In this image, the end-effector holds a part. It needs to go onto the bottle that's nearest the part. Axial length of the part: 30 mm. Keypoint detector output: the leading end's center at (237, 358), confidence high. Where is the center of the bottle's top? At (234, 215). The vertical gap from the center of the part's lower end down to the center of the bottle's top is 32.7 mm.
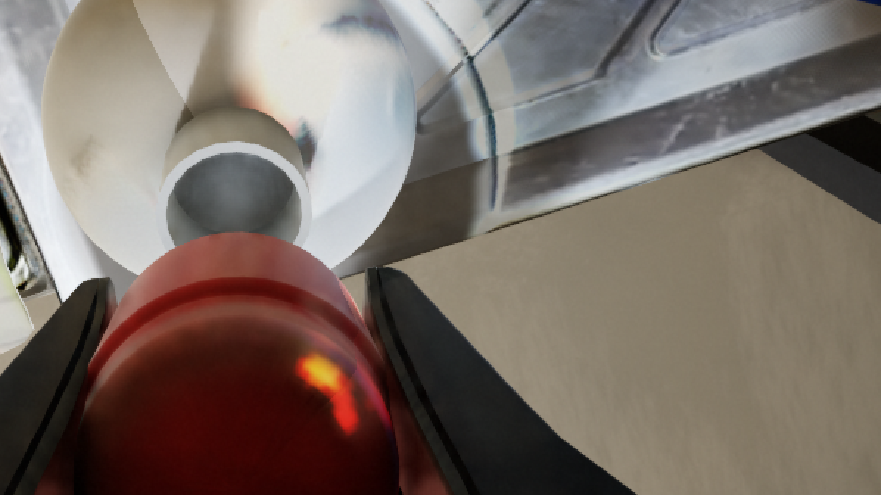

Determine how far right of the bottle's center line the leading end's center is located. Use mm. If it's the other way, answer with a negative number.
-0.1
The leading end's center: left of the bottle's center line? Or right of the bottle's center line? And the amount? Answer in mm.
Left, 0.1 mm
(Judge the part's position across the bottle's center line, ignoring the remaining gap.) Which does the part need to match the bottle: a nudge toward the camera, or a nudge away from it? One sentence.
It needs a nudge toward the camera.
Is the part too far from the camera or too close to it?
Too far from the camera, by 1.8 mm.
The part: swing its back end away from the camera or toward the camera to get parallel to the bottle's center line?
Away
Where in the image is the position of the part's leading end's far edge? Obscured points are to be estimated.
(240, 486)
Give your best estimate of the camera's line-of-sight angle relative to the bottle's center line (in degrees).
25°
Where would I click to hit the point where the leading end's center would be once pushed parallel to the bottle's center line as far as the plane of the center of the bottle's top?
(234, 226)
